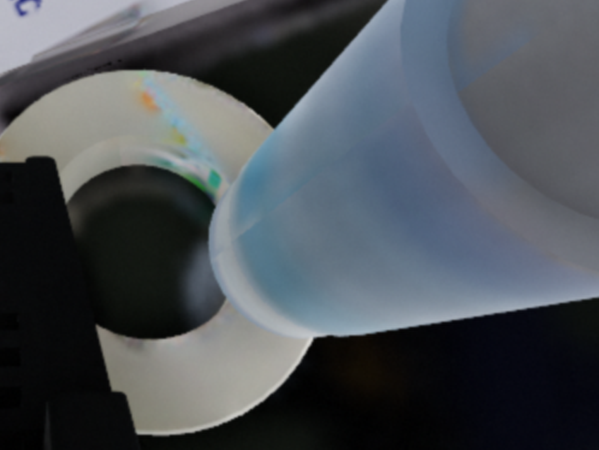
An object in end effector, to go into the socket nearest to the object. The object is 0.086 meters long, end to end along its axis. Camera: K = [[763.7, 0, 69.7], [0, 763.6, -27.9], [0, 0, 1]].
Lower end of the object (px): (291, 246)
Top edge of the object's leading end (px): (280, 162)
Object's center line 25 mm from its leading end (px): (359, 208)
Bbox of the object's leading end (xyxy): [208, 164, 375, 337]
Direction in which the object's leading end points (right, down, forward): [-0.01, 0.47, 0.88]
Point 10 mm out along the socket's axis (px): (143, 215)
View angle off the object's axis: 17.8°

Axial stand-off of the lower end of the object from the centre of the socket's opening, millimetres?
Unclear from nearly end-on: about 0 to 7 mm. A side view would help.
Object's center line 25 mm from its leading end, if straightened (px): (336, 201)
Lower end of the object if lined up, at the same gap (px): (143, 224)
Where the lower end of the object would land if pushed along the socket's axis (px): (285, 252)

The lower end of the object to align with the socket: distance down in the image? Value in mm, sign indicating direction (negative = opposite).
-3.0

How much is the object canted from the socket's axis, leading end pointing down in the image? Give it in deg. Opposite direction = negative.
-1.6

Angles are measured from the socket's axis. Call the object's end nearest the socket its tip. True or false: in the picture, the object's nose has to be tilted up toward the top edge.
False

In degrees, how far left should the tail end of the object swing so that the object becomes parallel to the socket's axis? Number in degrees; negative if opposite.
4.8

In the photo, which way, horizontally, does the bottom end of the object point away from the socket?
Left
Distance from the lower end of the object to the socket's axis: 18.9 mm
